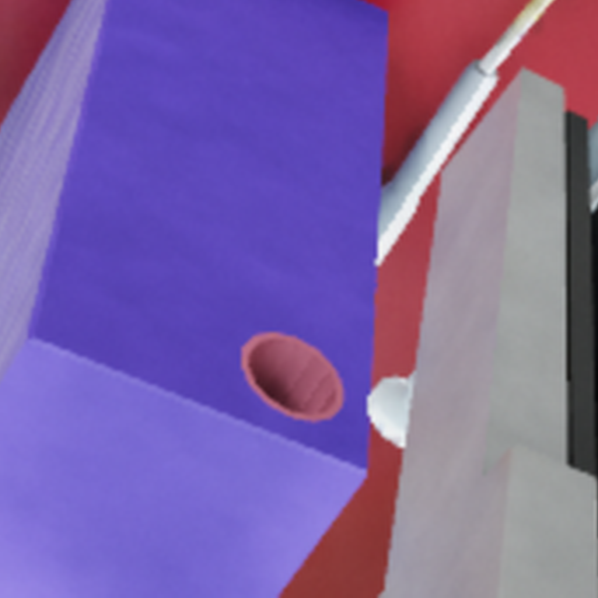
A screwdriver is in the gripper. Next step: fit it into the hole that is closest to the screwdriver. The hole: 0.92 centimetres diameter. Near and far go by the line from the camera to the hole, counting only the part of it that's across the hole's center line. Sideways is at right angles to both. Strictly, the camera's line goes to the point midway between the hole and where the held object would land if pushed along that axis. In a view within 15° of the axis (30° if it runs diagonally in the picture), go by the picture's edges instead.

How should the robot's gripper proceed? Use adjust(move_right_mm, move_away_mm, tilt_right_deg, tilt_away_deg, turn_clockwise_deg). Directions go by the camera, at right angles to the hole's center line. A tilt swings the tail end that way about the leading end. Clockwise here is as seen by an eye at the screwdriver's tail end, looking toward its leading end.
adjust(-10.3, 4.0, -1, -1, 0)
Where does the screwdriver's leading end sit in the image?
(399, 421)
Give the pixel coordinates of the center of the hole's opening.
(292, 376)
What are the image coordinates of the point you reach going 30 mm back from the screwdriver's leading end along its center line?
(577, 191)
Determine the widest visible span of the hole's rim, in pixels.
99 px
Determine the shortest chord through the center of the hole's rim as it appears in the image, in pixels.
61 px
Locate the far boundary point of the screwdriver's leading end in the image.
(412, 401)
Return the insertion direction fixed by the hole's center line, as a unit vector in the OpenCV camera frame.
[-0.50, 0.74, 0.45]
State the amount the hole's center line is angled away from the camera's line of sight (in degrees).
52 degrees
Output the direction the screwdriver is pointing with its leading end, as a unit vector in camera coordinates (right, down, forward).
[-0.52, 0.73, 0.44]
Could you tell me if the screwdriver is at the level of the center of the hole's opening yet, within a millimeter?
no
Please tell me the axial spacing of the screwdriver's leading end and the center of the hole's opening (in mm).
6 mm
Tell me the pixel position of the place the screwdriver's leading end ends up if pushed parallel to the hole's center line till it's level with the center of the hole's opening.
(367, 464)
